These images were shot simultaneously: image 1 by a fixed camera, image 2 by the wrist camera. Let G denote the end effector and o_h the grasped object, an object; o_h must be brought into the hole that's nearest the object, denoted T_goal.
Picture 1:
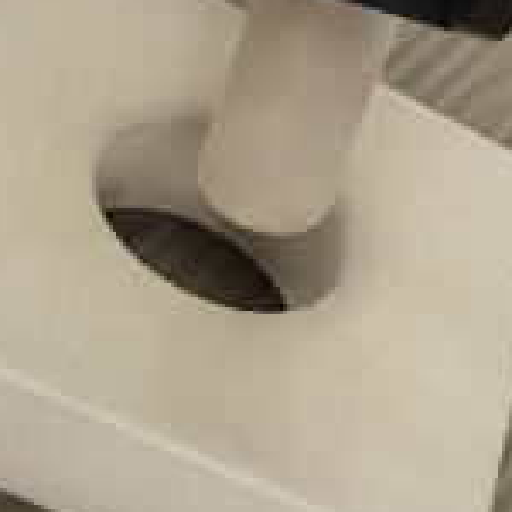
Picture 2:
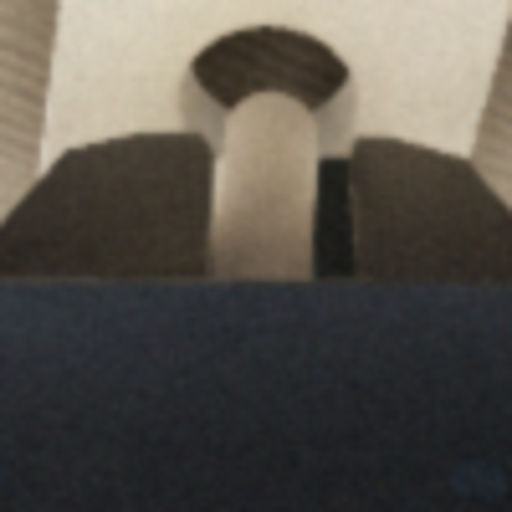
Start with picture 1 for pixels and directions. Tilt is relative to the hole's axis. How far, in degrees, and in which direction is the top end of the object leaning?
8° to the left
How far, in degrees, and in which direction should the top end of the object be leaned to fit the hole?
8° to the right
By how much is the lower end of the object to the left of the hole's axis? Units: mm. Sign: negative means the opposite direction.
-1.5
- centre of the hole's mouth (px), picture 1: x=227, y=206
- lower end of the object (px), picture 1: x=262, y=193
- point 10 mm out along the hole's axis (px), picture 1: x=286, y=104
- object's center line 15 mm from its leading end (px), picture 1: x=322, y=21
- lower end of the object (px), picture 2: x=270, y=129
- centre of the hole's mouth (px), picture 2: x=268, y=104
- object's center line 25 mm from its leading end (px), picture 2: x=265, y=263
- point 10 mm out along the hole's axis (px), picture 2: x=265, y=163
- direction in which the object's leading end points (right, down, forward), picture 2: [-0.05, -0.38, 0.93]
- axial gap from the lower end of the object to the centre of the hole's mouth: 2.0 mm
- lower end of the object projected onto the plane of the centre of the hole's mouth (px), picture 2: x=271, y=117
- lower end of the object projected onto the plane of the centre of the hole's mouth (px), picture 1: x=250, y=212
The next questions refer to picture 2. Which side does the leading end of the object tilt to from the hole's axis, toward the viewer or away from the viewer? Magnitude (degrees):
away, 8°
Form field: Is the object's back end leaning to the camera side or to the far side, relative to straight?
The back end leans 8° to the camera side.
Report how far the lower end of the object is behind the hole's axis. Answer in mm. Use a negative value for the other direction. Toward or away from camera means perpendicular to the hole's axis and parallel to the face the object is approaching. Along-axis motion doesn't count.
1.6
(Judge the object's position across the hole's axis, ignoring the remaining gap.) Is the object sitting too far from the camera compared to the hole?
Yes
